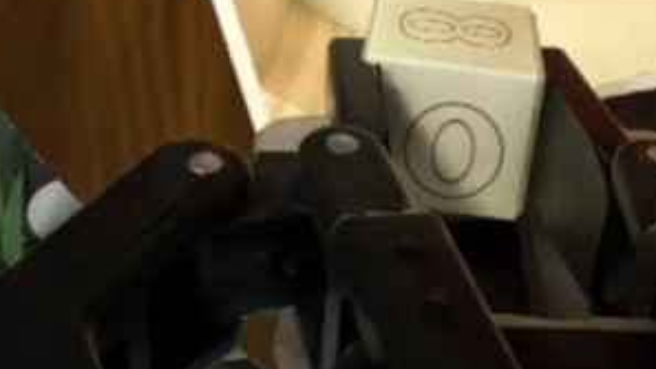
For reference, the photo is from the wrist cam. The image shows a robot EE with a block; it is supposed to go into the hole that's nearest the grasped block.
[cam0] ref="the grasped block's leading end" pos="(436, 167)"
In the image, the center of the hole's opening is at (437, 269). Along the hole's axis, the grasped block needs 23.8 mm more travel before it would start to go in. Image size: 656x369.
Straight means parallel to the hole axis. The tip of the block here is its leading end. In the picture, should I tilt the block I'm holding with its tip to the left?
No
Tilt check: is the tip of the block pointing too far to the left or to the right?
left
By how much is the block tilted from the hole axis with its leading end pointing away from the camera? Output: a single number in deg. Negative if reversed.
4.3
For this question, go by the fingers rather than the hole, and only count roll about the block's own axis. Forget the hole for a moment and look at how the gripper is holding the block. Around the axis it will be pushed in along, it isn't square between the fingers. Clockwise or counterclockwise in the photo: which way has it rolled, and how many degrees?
clockwise, 9.7 degrees
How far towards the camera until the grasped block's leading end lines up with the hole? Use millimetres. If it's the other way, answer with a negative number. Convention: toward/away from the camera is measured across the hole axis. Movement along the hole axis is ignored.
0
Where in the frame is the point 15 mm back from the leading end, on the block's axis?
(446, 99)
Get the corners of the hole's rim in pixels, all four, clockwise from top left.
(357, 231), (515, 215), (534, 316), (350, 331)
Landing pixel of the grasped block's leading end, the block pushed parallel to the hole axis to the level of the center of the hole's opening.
(453, 269)
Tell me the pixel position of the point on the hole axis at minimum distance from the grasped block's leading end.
(420, 168)
